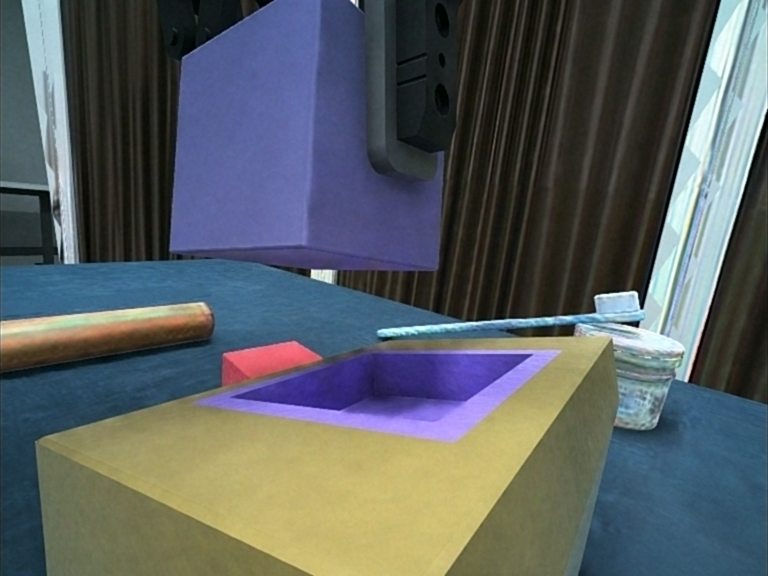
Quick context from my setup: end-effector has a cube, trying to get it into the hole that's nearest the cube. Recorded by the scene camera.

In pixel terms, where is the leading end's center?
(310, 262)

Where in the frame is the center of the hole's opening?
(390, 374)

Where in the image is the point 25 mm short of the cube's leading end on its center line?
(316, 169)

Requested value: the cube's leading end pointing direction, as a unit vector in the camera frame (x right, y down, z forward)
[-0.06, 1.00, -0.02]

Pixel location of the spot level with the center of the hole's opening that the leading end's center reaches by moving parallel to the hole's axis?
(322, 371)

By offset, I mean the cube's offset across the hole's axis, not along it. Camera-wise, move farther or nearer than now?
Nearer

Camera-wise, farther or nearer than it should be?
Farther

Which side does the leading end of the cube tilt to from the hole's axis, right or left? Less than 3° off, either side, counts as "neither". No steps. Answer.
Left
